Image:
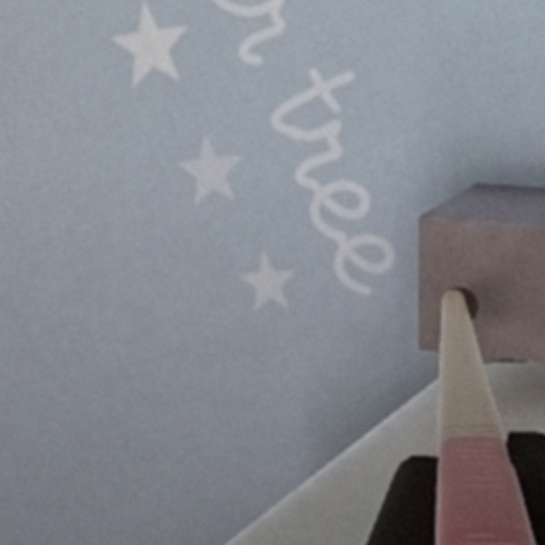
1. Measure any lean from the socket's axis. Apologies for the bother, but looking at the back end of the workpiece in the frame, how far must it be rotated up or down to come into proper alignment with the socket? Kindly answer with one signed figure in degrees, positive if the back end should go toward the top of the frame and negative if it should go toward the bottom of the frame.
-12°
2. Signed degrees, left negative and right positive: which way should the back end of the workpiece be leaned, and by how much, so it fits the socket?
-21°
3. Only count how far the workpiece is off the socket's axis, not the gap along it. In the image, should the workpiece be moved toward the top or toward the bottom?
Bottom
